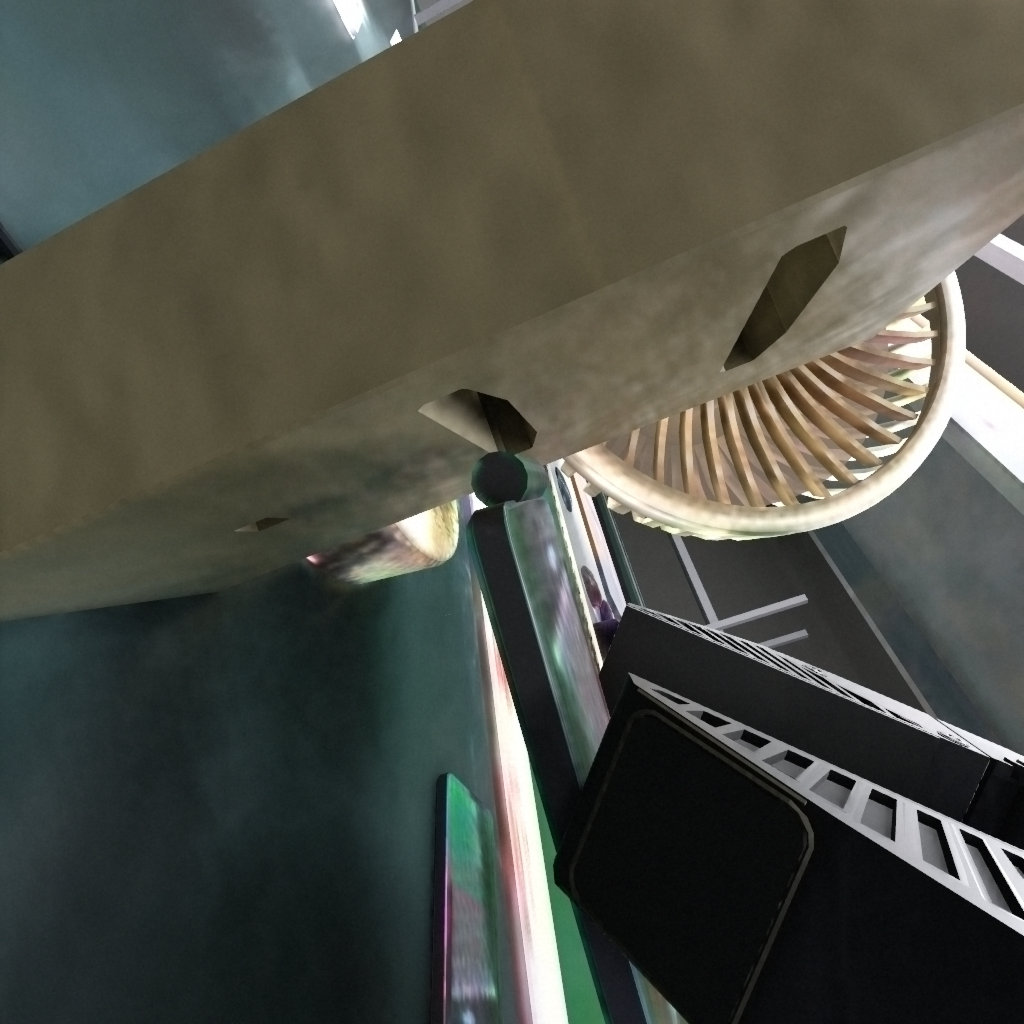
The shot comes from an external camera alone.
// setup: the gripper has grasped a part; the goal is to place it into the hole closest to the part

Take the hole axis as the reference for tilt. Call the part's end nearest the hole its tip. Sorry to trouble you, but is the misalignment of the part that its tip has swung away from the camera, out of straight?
No
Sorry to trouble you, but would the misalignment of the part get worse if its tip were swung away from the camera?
No
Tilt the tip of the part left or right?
Left
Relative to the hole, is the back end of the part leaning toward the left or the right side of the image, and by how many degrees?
Toward the left side, 4 degrees
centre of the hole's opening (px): (496, 429)
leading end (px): (507, 455)
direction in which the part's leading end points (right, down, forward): [-0.28, -0.96, 0.00]
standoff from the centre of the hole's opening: 5.0 mm
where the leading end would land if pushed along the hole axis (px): (497, 429)
